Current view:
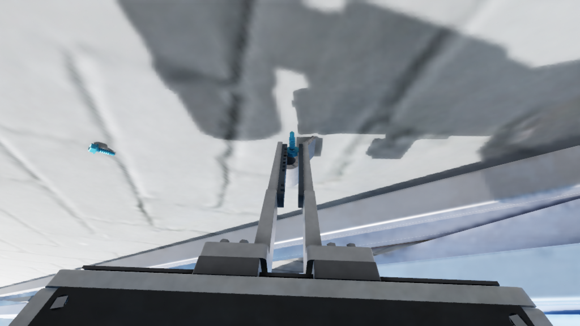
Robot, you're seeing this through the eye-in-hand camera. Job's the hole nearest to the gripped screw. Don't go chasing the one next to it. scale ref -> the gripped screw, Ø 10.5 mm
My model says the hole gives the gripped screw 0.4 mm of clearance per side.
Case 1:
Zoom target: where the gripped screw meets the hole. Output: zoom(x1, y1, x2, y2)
zoom(230, 120, 330, 220)
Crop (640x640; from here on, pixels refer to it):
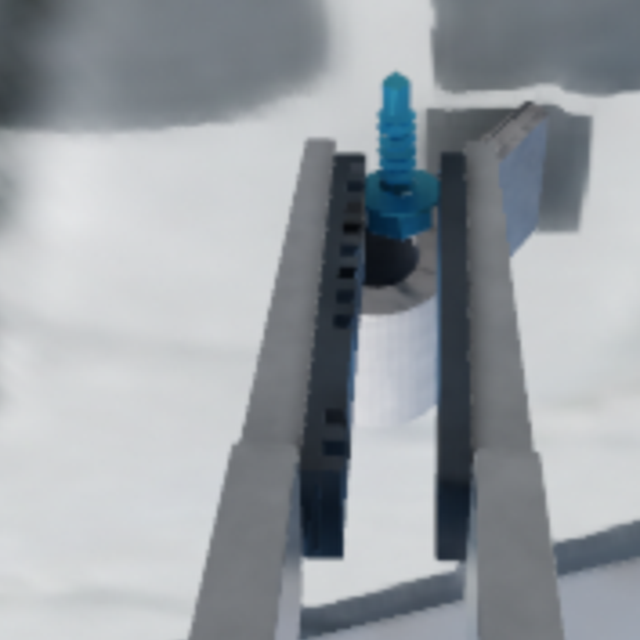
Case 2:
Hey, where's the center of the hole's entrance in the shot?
(375, 252)
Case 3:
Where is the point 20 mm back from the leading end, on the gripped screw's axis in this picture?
(395, 76)
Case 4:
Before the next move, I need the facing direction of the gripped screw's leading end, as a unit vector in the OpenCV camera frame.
[0.02, 0.81, 0.58]
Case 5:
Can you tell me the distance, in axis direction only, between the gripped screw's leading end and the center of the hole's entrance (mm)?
6 mm
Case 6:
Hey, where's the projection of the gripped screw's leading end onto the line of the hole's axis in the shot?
(374, 220)
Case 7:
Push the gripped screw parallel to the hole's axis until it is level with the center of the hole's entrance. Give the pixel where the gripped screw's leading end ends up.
(399, 255)
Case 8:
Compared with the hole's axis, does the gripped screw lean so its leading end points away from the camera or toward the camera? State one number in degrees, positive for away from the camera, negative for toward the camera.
-17
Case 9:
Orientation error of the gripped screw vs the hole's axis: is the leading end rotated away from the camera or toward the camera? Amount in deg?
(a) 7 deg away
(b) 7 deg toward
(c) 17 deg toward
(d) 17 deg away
c
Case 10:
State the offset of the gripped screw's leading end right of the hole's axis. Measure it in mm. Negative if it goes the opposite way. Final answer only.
3
